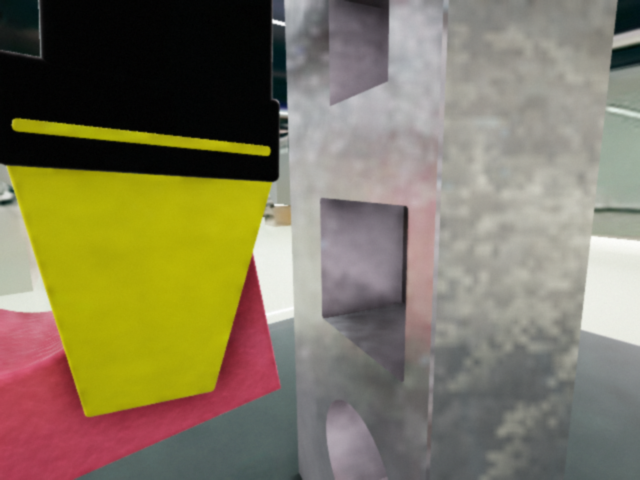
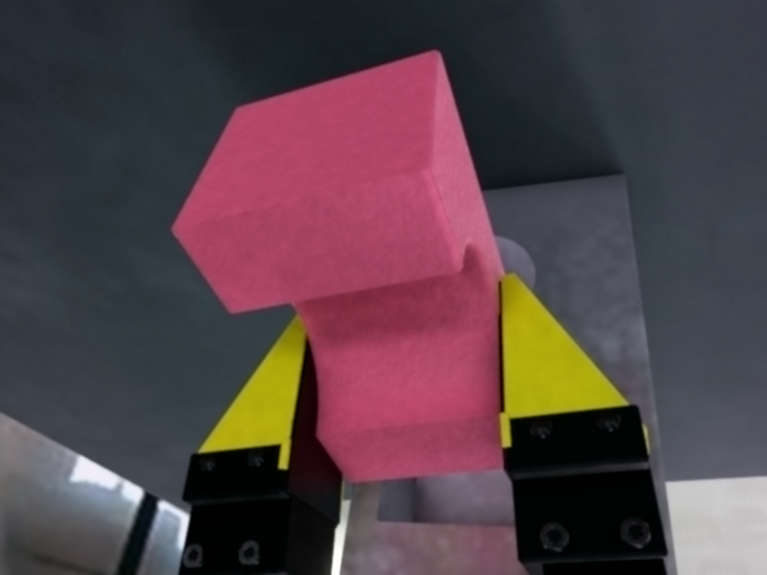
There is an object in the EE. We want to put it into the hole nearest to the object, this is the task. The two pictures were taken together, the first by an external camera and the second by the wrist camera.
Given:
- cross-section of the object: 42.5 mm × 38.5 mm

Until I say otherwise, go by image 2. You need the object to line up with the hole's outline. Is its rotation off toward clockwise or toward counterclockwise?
It's off toward counterclockwise.
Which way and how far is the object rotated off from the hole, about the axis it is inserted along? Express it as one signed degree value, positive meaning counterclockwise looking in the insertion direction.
+4.5°
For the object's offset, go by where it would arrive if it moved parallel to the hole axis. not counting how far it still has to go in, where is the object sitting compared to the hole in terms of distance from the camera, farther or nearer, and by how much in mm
nearer, 2.8 mm
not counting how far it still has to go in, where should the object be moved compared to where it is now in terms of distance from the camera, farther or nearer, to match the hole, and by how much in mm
farther, 2.8 mm
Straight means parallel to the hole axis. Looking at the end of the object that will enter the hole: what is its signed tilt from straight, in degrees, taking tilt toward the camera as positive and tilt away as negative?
8.3°
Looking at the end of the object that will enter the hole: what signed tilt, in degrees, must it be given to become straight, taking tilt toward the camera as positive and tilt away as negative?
-8.3°
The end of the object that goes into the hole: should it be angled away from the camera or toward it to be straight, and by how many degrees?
Away from the camera, 8.3°
